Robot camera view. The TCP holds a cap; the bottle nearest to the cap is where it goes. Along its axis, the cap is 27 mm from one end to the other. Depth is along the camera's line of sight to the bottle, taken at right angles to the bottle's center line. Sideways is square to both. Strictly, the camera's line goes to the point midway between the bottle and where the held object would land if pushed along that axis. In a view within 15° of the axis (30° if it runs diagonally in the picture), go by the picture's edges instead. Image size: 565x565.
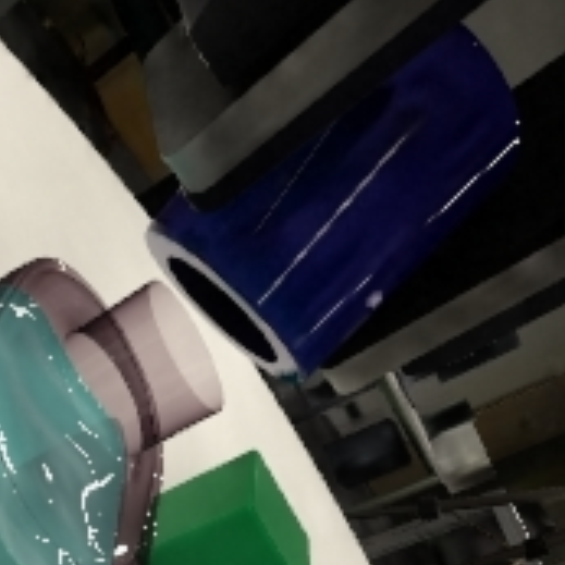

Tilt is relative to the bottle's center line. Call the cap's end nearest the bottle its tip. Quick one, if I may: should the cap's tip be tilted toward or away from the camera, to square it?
Away
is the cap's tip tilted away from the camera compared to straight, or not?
no
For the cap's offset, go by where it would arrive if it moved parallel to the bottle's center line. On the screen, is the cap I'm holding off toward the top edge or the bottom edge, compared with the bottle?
top
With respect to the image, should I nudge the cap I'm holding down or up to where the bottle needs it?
down
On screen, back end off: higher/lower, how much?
Higher, 18°
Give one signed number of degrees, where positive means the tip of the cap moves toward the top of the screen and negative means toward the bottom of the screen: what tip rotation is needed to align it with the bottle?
18
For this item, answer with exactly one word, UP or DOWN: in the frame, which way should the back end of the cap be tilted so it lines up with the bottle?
DOWN
